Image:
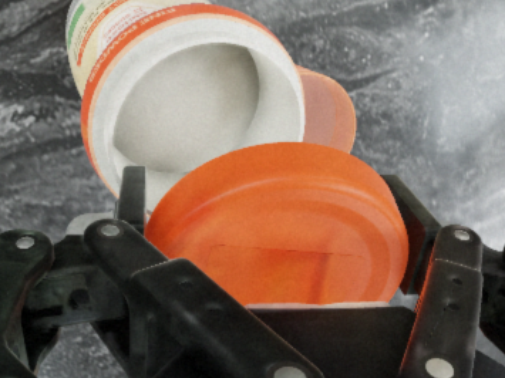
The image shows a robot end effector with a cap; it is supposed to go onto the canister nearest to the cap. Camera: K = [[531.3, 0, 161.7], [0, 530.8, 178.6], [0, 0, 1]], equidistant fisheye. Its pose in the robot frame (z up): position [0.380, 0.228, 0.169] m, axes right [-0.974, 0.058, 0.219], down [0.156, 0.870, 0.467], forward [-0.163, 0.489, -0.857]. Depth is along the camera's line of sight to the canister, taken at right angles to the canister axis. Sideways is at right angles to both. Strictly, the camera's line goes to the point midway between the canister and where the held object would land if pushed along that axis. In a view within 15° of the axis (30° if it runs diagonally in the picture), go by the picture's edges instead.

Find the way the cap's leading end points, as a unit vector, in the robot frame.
[-0.24, -0.13, -0.96]
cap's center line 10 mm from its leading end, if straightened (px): (286, 272)
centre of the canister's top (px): (211, 139)
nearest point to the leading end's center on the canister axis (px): (248, 189)
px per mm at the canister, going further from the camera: 2.8

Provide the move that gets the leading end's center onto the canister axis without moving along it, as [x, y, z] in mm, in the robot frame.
[8.2, -21.9, 0.0]

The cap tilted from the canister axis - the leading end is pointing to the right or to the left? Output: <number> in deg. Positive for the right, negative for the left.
16
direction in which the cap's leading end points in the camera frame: [0.01, -0.60, 0.80]

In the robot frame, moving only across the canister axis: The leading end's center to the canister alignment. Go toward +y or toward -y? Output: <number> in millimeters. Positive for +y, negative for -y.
-21.9

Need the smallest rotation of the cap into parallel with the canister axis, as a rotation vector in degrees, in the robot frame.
[8, -14, 0]

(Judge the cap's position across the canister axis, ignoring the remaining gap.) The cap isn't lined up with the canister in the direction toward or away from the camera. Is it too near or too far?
Too far
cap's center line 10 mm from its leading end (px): (277, 276)
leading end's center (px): (272, 250)
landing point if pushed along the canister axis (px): (235, 195)

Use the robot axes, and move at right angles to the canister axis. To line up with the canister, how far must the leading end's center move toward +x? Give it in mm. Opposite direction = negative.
8.2
